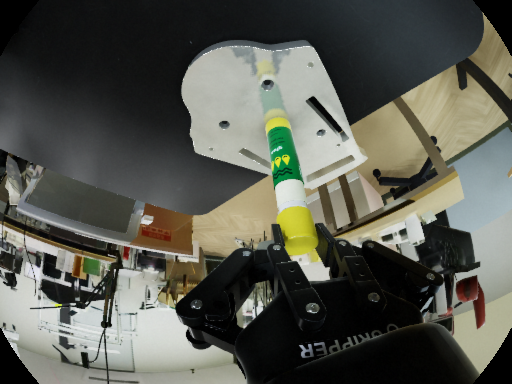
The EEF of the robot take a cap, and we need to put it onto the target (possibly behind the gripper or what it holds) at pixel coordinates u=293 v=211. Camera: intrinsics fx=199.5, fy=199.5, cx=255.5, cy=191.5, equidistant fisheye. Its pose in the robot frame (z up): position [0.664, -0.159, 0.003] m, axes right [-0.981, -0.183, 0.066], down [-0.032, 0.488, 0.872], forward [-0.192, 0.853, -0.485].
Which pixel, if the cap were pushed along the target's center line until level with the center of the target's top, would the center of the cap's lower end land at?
[293, 210]
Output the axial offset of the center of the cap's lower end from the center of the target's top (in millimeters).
7.1 mm
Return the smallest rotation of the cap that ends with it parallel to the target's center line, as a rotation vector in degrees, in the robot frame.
[-17, -5, 0]
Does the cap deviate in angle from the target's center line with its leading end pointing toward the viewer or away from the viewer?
Away
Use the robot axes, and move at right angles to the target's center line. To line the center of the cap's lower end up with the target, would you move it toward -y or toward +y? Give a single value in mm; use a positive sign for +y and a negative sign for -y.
2.1
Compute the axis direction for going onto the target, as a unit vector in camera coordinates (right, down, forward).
[-0.07, -0.87, 0.48]
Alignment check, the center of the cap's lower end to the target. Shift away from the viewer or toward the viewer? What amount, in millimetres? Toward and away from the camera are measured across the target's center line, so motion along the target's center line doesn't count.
Unclear from this view: probably between 2.0 mm toward and 8.0 mm away. I'd look again from closer, or from another side.
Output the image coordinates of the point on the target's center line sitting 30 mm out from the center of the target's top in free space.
[298, 244]
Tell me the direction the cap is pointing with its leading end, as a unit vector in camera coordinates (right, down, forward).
[-0.04, -0.68, 0.73]
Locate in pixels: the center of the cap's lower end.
[294, 218]
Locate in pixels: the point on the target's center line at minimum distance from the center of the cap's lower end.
[294, 218]
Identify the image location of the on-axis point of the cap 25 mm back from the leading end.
[299, 242]
